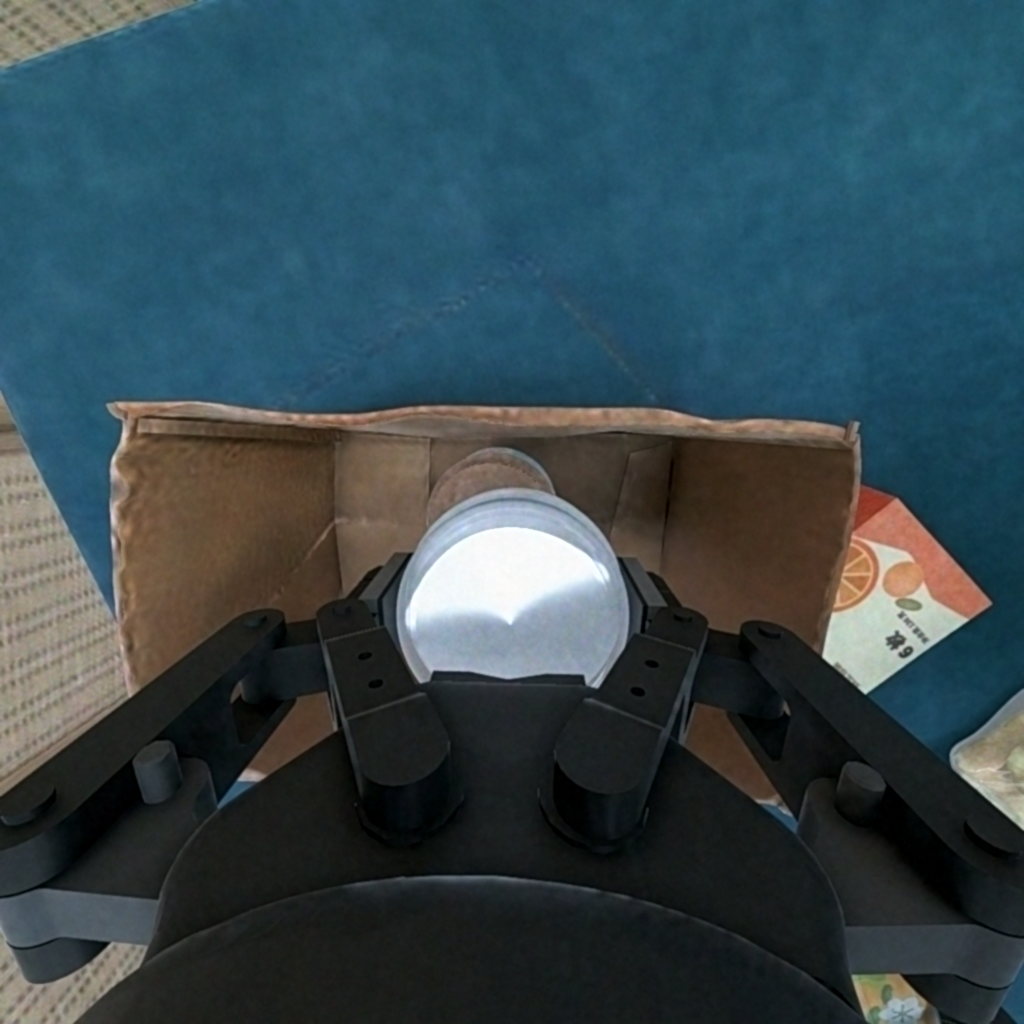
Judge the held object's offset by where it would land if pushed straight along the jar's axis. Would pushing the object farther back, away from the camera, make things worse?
Yes
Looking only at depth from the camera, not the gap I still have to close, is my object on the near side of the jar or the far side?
It's on the far side.
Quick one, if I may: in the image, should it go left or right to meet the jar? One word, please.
left
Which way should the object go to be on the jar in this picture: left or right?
left
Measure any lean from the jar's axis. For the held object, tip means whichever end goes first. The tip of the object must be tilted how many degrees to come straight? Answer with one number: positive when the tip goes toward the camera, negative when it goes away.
+7°
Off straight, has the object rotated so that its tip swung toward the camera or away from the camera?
Away from the camera
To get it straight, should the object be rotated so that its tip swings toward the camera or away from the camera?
Toward the camera
